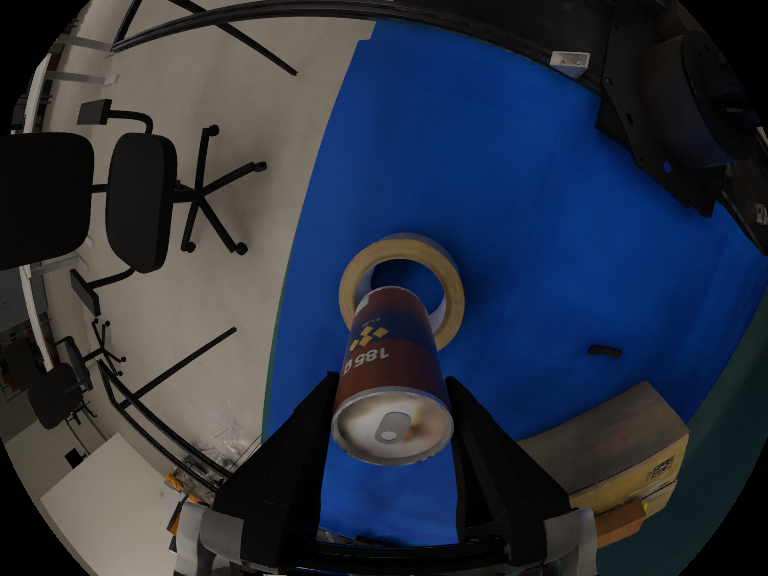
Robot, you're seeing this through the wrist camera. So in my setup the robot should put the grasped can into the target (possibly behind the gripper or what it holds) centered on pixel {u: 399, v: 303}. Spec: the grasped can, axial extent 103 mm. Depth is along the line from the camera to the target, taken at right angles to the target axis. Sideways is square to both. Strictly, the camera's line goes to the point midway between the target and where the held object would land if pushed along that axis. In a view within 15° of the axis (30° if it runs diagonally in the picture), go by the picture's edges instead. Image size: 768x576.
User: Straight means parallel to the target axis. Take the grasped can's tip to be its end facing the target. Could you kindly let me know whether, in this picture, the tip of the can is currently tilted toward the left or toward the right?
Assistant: The tip is tilted toward the left.
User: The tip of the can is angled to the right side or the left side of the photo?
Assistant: It is angled to the left side.
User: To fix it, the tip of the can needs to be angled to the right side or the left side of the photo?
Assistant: It needs to be angled to the right side.
